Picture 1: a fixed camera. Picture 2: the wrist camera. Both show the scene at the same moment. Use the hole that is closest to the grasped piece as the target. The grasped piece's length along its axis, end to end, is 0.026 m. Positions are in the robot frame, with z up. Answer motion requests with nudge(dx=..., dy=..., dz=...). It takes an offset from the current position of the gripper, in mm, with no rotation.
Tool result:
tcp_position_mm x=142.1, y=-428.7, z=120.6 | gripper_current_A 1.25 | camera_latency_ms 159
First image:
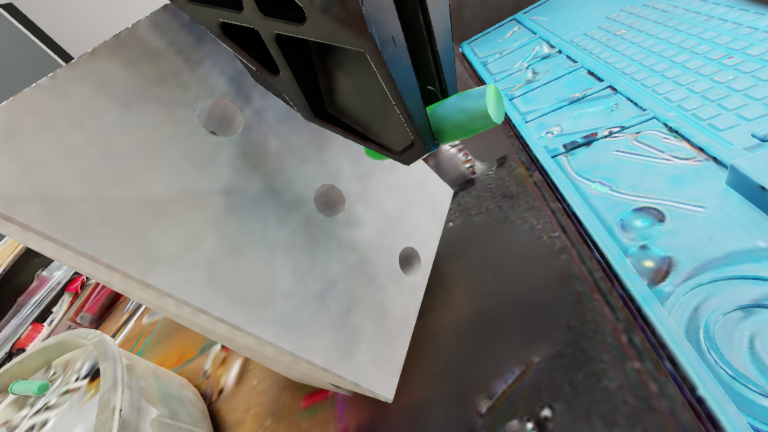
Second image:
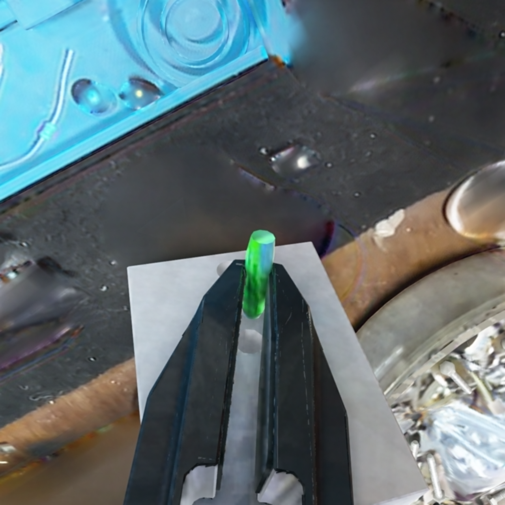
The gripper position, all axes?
x=142.1, y=-428.7, z=120.6
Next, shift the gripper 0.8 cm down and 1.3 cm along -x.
nudge(dx=-13.0, dy=0.0, dz=-8.0)
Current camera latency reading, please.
159 ms
